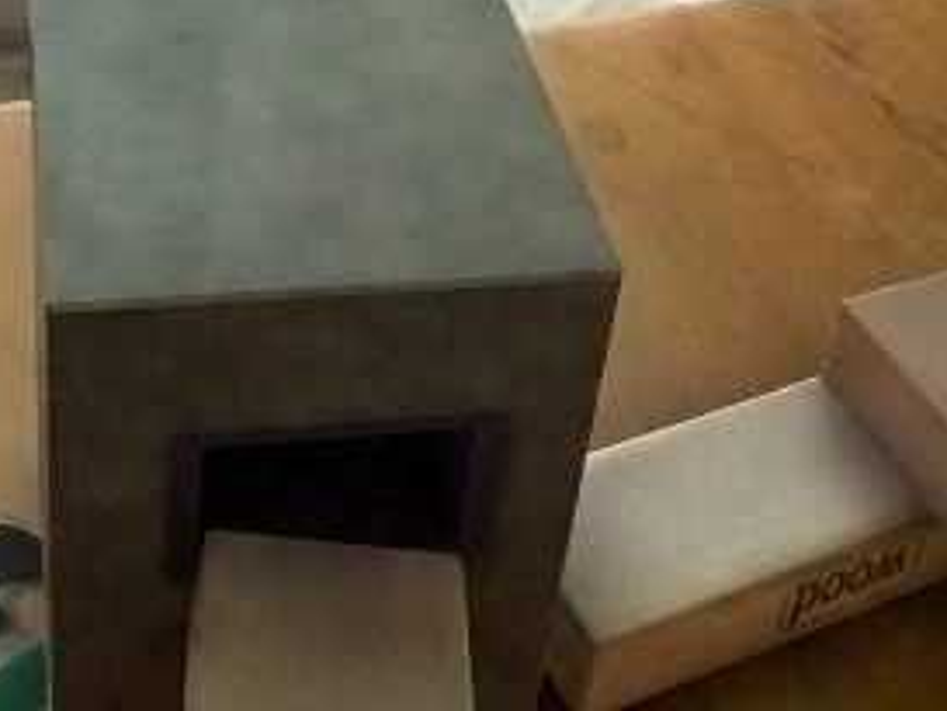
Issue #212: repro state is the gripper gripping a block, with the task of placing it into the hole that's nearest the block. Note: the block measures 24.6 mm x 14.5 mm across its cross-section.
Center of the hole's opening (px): (334, 495)
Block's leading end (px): (323, 587)
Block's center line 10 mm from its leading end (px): (324, 679)
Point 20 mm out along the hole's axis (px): (373, 679)
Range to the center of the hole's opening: 18.6 cm
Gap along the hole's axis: 3.6 mm
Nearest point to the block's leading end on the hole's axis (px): (341, 525)
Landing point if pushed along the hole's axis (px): (318, 557)
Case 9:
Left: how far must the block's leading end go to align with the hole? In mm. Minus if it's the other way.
-2.8
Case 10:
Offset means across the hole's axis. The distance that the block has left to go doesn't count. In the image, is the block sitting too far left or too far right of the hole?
Left
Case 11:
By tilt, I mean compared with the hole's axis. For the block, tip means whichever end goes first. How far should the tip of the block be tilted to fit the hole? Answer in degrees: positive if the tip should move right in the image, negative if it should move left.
-9°
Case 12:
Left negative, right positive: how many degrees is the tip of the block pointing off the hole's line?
9°
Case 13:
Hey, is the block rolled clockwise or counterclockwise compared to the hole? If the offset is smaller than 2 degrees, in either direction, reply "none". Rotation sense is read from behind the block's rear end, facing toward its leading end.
Clockwise
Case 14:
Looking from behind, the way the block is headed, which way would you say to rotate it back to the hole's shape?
Counterclockwise.
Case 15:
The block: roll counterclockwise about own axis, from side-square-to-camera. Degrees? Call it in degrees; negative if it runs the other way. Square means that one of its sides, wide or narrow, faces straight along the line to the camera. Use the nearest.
-9
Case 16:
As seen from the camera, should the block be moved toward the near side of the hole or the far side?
near
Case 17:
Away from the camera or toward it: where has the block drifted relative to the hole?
Away from it
